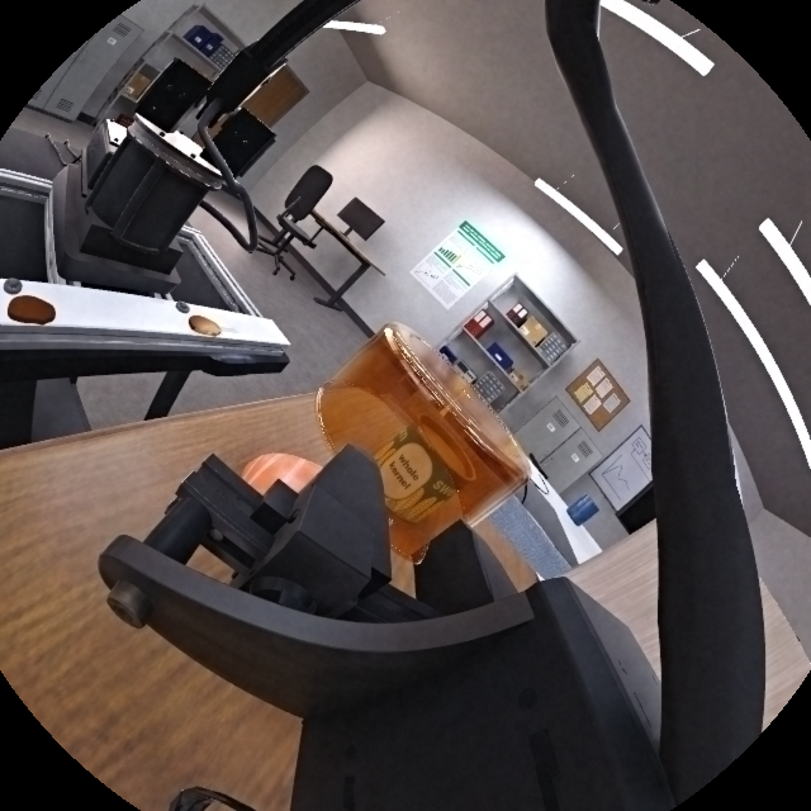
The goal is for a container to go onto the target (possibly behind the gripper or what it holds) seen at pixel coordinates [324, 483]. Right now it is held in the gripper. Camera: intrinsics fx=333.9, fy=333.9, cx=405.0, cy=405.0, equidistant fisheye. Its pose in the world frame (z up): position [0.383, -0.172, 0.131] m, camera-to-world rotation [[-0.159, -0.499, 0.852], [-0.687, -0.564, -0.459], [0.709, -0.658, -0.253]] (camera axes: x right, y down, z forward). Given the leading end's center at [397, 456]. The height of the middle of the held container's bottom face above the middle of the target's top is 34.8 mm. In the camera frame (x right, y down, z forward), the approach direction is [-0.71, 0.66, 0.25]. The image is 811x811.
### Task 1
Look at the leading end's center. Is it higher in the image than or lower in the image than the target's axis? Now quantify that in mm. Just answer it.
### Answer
lower, 12.1 mm

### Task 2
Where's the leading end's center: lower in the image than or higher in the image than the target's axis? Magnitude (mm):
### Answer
lower, 12.1 mm

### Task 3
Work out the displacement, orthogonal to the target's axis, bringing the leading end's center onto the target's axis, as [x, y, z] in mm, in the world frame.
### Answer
[4.6, 11.3, 0.0]

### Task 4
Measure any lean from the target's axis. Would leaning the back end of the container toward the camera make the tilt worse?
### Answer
Yes

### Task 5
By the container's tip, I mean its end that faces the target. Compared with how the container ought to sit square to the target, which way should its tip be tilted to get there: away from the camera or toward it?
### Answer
Toward it

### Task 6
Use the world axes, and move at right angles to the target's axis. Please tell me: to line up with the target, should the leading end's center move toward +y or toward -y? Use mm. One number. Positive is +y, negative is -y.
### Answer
+11.3

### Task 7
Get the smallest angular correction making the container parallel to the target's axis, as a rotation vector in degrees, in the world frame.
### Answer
[1, 1, 0]

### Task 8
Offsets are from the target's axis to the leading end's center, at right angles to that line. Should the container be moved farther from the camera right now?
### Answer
No

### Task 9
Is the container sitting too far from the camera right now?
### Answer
Yes

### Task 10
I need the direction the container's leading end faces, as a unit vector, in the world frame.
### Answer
[0.02, -0.02, -1.00]

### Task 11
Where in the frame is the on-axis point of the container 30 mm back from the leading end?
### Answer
[451, 408]

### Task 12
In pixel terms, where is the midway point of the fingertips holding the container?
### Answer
[397, 513]

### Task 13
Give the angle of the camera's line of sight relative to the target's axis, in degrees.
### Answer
56°

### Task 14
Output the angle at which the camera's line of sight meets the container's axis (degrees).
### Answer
67°

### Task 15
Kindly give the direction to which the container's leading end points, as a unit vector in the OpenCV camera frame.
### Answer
[-0.70, 0.66, 0.28]

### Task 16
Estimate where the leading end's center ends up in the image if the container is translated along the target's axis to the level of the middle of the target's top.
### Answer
[344, 502]
